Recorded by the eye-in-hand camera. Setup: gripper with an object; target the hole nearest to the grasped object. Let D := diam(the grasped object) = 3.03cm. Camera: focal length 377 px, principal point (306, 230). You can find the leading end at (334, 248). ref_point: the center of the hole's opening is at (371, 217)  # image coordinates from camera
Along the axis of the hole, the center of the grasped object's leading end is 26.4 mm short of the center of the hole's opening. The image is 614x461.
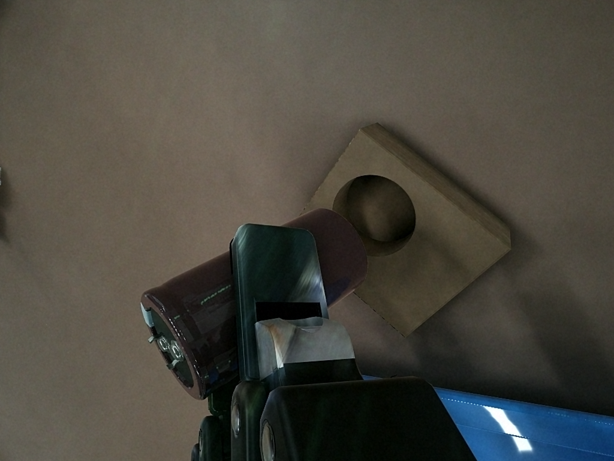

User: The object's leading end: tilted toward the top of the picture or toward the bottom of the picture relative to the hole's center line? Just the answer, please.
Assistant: up
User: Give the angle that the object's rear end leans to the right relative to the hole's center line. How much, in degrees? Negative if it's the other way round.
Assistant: -21
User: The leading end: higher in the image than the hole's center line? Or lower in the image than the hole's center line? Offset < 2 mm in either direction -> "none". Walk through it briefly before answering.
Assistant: Leading end at (334, 248), hole at (371, 217)
Gap along the axis ≈ 26.4 mm
Pushed straight in, it lands at (358, 224)
Its miss has a component of 9.0 px toward the bottom of the picture
Scale that way ≈ 2.39 px/mm
Offset = 9.0 / 2.39 = 3.8 mm
Answer: lower
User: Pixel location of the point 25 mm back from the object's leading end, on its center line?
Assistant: (277, 282)
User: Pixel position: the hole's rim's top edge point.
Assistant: (374, 175)
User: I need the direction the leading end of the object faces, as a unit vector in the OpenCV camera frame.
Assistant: [0.72, -0.38, 0.58]
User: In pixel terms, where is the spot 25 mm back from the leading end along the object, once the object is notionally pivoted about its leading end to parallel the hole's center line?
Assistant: (301, 281)
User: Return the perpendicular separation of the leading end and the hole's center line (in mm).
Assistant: 6.5
